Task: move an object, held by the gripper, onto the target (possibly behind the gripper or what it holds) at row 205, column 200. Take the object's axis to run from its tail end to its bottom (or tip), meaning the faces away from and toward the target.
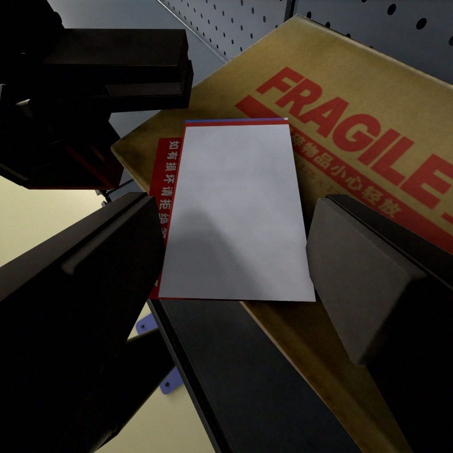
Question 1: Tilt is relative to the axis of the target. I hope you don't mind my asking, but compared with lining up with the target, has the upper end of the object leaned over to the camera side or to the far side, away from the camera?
Far side
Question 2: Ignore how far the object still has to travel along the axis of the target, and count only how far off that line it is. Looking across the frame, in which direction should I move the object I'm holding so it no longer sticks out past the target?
To the left.
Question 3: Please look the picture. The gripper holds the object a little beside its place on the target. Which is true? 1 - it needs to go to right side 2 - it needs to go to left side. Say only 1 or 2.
2
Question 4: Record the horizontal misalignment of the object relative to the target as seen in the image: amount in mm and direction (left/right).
17.0 mm right
